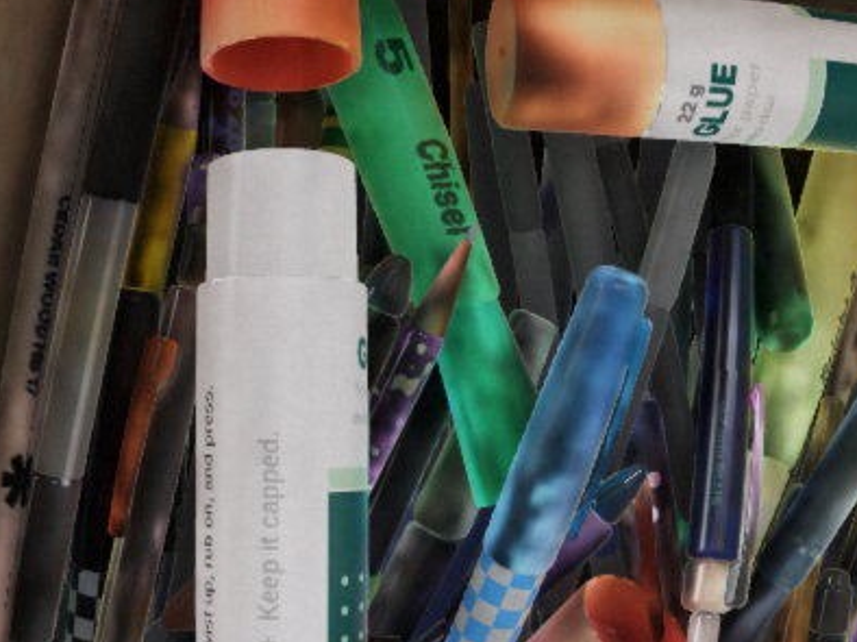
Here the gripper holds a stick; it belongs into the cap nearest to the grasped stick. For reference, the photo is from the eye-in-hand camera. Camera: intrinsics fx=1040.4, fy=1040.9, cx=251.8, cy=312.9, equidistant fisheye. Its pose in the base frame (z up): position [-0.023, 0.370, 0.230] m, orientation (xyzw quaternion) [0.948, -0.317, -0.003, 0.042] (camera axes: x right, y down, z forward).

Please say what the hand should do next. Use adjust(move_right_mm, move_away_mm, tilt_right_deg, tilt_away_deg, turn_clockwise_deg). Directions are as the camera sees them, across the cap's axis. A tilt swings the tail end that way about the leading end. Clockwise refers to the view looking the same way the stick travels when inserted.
adjust(0.2, 0.2, 0, -1, 0)
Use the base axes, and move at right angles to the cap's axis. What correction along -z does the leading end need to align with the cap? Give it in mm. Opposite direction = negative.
0
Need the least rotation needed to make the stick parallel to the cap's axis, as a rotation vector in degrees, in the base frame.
[-1, 1, 0]
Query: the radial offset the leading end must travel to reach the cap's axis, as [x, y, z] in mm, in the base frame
[0.2, -0.2, -0.2]
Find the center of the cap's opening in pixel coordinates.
[281, 64]
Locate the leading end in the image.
[281, 168]
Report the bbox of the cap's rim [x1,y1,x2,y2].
[209, 36, 354, 89]
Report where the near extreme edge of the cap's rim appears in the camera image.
[280, 35]
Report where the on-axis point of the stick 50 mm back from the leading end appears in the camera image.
[282, 487]
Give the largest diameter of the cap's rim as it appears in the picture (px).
145 px
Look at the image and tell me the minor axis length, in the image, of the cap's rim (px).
53 px
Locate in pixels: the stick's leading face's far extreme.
[281, 186]
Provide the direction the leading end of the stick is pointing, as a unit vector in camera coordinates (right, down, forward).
[0.00, -0.99, 0.13]
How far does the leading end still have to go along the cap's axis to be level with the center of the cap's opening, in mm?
18 mm
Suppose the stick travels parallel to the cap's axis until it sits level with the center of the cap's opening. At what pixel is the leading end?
[279, 64]
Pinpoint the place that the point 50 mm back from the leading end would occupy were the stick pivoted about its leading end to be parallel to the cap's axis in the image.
[284, 487]
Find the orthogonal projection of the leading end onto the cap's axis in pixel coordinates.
[282, 169]
